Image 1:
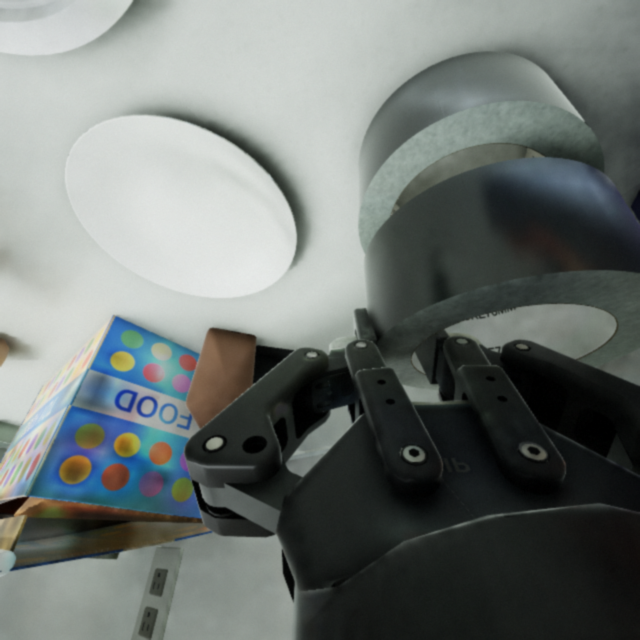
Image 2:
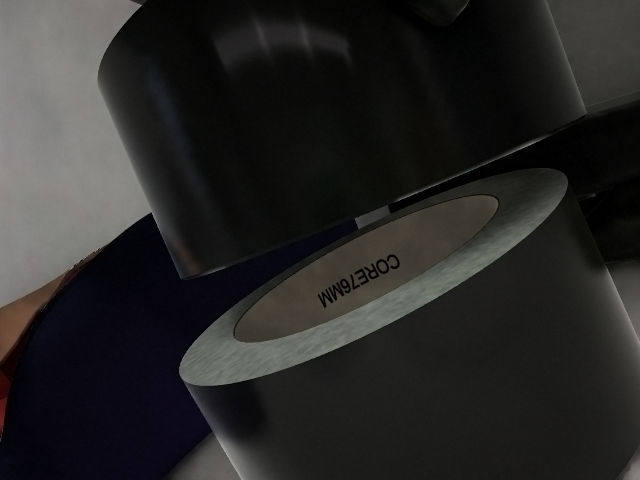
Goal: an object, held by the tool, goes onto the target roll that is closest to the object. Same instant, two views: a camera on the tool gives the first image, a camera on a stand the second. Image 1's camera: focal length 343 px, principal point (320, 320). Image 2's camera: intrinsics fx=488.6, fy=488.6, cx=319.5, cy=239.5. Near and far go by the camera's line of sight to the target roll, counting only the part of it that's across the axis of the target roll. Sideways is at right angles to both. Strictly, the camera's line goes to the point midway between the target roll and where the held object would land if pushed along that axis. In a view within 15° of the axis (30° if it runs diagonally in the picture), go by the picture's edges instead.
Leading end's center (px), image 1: (477, 257)
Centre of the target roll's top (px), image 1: (469, 222)
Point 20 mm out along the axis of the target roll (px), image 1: (477, 250)
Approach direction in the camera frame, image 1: [0.05, -0.82, 0.57]
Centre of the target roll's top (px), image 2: (360, 260)
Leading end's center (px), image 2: (372, 201)
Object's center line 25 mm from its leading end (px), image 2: (339, 118)
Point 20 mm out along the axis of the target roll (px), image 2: (326, 195)
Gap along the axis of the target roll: 12.1 mm
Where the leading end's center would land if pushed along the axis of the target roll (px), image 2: (391, 238)
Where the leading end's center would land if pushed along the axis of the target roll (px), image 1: (472, 241)
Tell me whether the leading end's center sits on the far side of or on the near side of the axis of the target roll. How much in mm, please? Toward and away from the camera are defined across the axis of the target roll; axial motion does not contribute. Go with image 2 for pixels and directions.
8.3 mm to the far side
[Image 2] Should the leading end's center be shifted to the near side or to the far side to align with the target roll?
Near side
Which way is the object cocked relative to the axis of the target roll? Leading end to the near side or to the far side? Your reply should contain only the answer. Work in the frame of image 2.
Near side
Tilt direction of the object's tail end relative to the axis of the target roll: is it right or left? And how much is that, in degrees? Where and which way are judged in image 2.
5.2 degrees right
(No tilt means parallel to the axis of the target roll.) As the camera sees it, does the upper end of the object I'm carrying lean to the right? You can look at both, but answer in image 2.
Yes
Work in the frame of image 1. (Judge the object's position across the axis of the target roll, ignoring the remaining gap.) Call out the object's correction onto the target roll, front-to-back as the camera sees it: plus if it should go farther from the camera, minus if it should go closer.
-13.4 mm
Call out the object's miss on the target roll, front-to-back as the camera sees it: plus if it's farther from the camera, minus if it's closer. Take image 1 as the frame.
+13.4 mm
